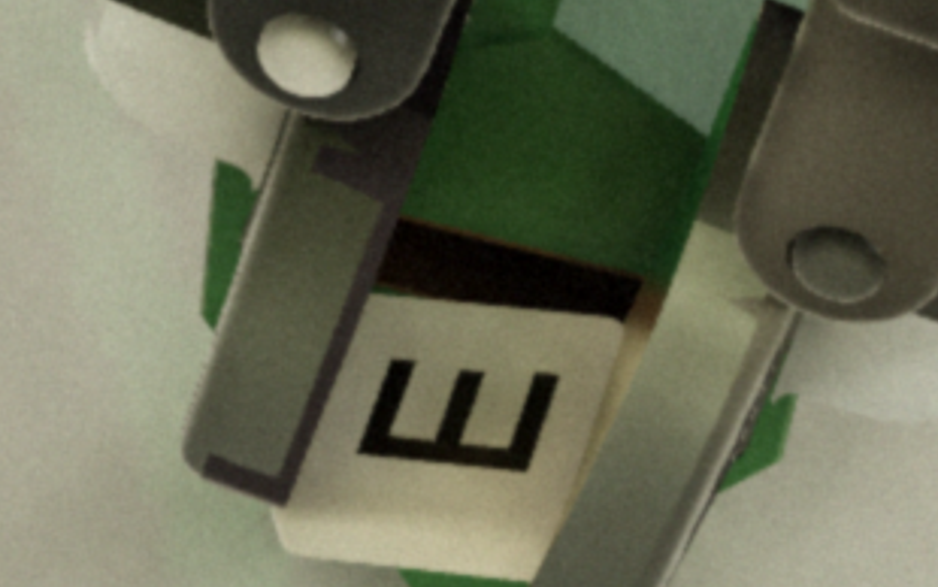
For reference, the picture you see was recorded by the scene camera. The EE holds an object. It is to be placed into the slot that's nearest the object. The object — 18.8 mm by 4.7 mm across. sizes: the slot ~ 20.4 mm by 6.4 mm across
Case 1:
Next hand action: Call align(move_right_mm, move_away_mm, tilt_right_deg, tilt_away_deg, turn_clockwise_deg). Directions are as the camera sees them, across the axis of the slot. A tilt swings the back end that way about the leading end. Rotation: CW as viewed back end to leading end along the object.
align(0.0, 0.1, 1, -1, 15)

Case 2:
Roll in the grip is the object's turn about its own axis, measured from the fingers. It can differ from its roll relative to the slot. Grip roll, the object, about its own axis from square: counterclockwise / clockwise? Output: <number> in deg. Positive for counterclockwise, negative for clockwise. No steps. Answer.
23

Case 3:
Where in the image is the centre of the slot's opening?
(507, 280)

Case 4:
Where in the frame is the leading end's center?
(494, 323)

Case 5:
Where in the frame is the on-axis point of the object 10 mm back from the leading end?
(452, 441)

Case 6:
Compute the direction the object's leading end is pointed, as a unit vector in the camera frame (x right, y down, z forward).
[0.21, -0.75, 0.63]

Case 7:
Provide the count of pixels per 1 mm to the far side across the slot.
10.3

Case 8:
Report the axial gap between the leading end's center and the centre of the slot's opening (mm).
3.9

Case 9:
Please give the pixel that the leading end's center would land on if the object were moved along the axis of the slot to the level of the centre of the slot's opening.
(508, 279)

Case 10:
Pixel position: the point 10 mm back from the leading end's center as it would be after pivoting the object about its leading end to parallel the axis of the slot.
(457, 440)

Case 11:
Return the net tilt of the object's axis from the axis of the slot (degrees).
2
